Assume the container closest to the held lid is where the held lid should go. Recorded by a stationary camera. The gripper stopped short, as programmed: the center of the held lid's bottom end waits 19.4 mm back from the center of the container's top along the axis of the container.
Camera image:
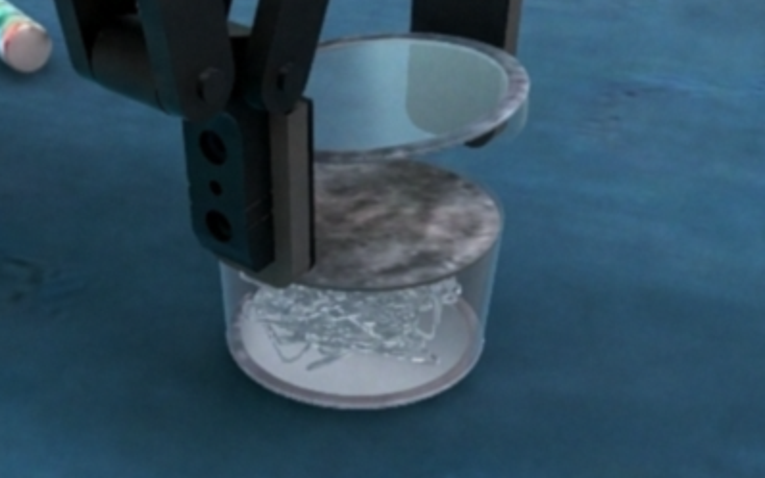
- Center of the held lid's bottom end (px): (369, 118)
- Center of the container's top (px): (357, 214)
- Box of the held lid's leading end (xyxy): [217, 59, 526, 190]
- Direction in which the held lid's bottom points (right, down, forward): [0.14, 0.80, 0.58]
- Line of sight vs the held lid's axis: 66°
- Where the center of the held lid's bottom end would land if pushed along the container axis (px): (365, 206)
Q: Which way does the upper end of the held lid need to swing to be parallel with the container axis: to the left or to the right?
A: Right
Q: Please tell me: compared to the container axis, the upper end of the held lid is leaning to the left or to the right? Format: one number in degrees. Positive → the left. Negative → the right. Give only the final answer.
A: 5
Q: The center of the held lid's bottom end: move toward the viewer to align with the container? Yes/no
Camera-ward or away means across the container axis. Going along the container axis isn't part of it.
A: Yes
